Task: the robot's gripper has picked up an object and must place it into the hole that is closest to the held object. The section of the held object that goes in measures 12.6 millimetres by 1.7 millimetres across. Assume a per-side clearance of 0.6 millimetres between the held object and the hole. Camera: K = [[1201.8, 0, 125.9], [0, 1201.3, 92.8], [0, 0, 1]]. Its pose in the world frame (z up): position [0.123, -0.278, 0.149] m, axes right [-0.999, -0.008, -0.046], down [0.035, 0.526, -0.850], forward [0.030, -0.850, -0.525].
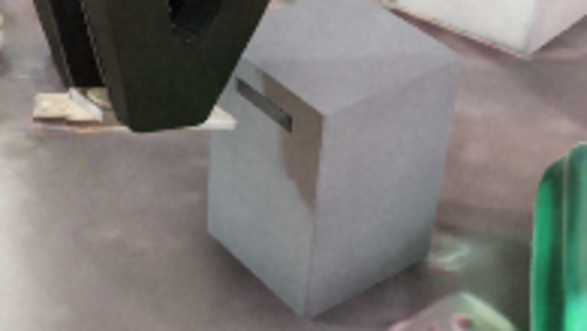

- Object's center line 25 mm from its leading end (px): [87, 104]
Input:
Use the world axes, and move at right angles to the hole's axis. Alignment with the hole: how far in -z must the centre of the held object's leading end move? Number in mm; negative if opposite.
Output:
2
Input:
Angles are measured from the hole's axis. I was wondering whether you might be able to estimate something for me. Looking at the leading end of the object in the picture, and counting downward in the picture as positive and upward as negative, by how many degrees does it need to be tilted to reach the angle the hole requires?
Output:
-18.7°
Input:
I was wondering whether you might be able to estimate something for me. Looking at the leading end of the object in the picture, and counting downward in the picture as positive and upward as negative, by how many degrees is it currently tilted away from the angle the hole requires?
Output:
+18.7°
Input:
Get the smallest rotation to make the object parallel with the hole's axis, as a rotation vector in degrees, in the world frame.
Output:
[-12, 19, 2]
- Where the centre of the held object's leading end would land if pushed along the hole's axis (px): [259, 91]
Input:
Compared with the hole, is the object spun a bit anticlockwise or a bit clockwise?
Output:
anticlockwise
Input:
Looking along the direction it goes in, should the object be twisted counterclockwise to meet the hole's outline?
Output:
No.
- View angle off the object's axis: 50.3 deg
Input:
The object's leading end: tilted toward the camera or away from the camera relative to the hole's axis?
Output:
Away
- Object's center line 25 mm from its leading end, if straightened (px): [84, 162]
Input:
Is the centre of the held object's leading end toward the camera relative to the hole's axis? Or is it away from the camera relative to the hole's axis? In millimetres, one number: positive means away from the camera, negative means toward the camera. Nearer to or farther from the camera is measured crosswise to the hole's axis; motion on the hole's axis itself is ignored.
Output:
-1
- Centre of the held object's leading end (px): [213, 110]
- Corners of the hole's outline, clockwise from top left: [237, 76], [288, 115], [287, 130], [236, 91]
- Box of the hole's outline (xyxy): [236, 76, 288, 130]
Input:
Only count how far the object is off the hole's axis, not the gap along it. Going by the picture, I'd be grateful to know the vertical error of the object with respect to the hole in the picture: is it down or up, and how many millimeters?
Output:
Up, 2 mm
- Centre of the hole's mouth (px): [262, 103]
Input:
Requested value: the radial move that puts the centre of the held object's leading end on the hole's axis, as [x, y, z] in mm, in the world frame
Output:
[-0.4, 0.6, -1.9]
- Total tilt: 22.5 deg
